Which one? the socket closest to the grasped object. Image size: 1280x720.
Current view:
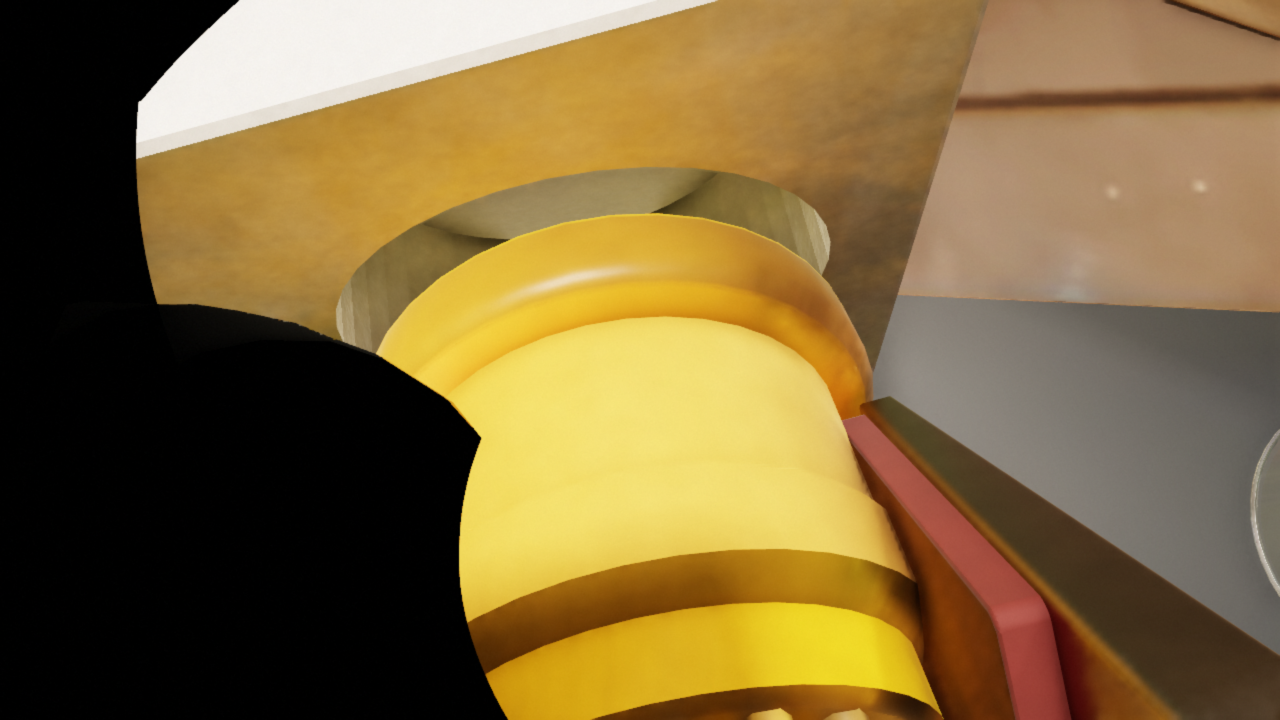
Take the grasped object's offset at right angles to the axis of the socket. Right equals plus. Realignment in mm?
-0.9 mm
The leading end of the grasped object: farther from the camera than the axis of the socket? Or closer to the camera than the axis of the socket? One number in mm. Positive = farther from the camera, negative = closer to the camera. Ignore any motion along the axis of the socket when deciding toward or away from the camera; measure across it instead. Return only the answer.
0.9
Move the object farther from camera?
No
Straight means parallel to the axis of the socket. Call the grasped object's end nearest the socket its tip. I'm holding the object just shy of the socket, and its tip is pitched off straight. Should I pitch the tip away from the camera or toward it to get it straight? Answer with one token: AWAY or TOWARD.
TOWARD
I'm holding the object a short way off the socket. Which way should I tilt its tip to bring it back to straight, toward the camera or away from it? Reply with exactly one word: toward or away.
toward
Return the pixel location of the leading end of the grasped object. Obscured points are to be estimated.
[615, 397]
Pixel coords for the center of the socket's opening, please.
[591, 308]
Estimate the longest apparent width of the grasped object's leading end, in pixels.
476
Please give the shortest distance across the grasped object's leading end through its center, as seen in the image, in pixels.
314
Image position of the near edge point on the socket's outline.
[565, 175]
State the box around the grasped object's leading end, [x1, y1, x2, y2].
[372, 205, 843, 526]
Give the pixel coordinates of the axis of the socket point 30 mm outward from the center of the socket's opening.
[636, 554]
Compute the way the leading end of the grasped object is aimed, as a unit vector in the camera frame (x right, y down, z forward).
[-0.16, -0.72, 0.67]
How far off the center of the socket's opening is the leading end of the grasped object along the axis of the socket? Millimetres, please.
11.5 mm
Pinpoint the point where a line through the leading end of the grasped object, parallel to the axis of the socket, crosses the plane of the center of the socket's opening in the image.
[598, 310]
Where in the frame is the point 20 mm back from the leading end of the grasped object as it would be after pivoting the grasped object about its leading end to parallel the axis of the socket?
[646, 567]
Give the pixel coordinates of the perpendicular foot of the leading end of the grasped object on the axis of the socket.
[607, 396]
